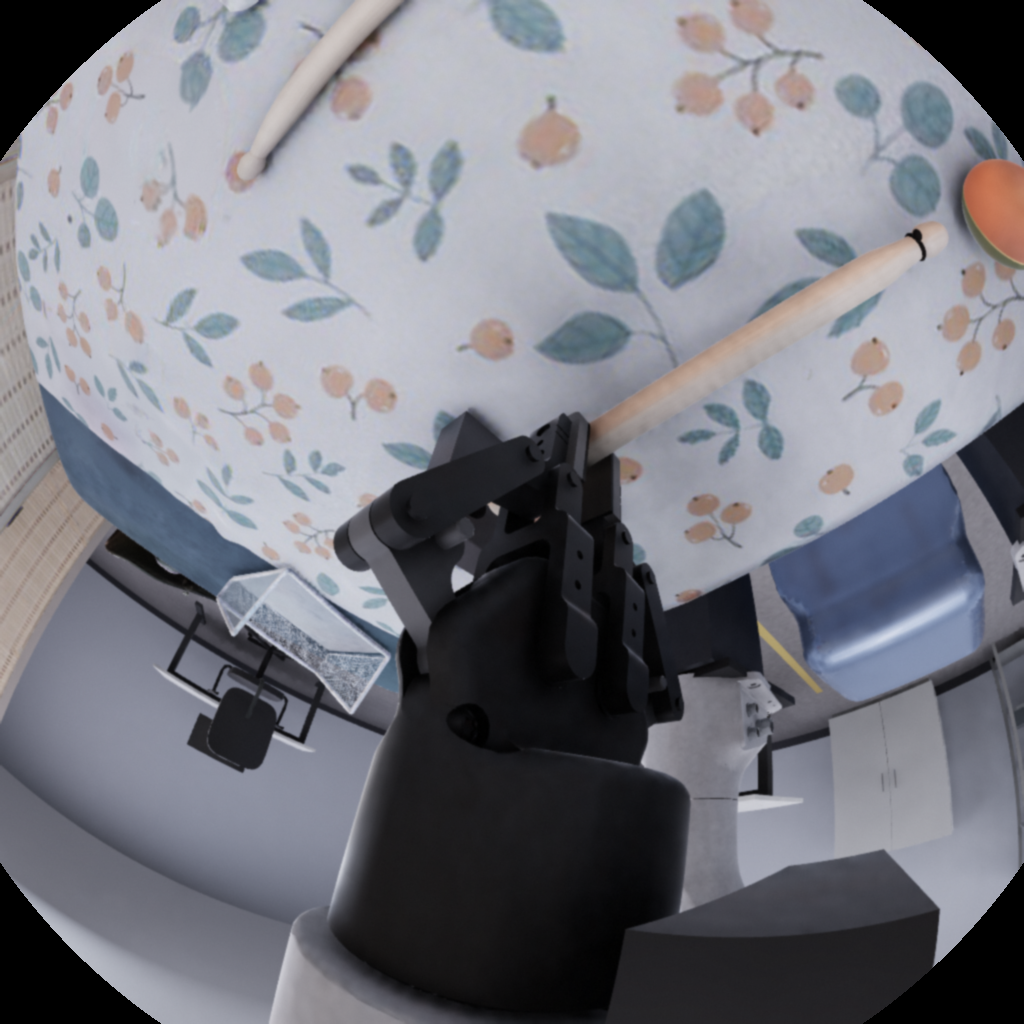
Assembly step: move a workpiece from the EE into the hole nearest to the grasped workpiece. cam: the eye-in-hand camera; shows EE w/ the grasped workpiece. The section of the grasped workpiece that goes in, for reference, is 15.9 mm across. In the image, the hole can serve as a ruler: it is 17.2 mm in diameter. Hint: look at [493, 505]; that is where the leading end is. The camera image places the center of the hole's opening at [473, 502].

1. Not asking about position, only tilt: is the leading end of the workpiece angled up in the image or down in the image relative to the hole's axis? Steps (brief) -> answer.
Leading end at [493, 505]
50 mm back along its center line: [583, 448]
If it were straight, that would be at [583, 458]
The difference has a component of 9.0 px up in the image
At about 2.52 px/mm, that's 9.0 / 2.52 = 3.6 mm
Its rear end leans asin(3.6 / 50) = 4° that way, so its leading end points down in the image
=> down
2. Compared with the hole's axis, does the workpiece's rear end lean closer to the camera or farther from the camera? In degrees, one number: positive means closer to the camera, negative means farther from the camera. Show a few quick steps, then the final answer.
If it were straight, the workpiece would be seen about 52° from end-on
It's seen about 59° from end-on
Its rear end leans 59 - 52 = 7° farther from the camera, so its leading end points closer to the camera
=> -7
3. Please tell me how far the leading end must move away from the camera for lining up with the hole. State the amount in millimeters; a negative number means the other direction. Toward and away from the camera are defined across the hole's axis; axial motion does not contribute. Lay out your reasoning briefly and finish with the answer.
Leading end at [493, 505], hole at [473, 502]
Gap along the axis ≈ 13.2 mm
Pushed straight in, it lands at [473, 515]
Its miss has a component of 5.9 px closer to the camera
Scale that way ≈ 1.35 px/mm
Offset = 5.9 / 1.35 = 4.4 mm
=> 4.4
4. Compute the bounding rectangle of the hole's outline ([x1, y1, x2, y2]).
[459, 485, 486, 518]
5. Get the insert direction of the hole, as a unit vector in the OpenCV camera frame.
[-0.73, 0.36, 0.59]
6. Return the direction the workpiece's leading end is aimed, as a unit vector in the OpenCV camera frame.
[-0.74, 0.45, 0.49]
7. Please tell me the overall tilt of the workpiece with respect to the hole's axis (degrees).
8
